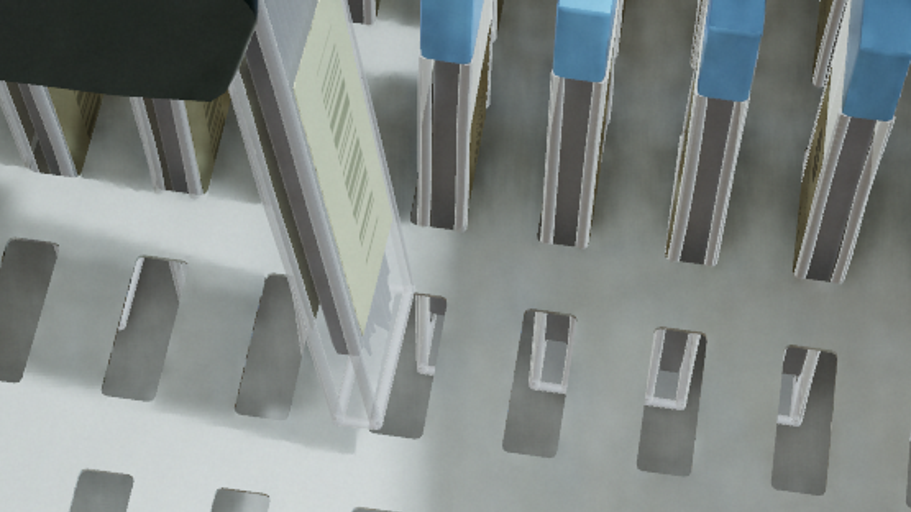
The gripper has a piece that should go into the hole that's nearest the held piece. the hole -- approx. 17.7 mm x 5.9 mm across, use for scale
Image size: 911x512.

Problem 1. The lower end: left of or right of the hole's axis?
Left
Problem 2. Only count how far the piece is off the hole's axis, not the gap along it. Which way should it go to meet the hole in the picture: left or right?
Right
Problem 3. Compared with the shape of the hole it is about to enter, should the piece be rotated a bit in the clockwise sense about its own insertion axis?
No
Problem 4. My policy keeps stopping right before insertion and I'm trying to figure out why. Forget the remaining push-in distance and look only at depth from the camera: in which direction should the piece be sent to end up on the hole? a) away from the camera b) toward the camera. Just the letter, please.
a
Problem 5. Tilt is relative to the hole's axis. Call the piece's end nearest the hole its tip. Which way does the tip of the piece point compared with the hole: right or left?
Right
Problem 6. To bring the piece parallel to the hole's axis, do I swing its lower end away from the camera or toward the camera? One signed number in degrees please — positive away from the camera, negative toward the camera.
5
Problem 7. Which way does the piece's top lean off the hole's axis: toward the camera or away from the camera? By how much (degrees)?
Away, 5°
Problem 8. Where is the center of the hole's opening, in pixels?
(408, 363)
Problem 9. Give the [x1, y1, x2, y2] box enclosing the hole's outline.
[365, 289, 449, 441]
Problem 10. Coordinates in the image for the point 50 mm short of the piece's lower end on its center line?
(283, 20)
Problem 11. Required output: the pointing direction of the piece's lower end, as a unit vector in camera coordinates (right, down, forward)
[0.08, 0.51, 0.86]
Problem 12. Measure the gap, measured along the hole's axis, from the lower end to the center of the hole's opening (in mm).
5.2 mm
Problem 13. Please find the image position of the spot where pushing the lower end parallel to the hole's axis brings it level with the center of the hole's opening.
(377, 381)
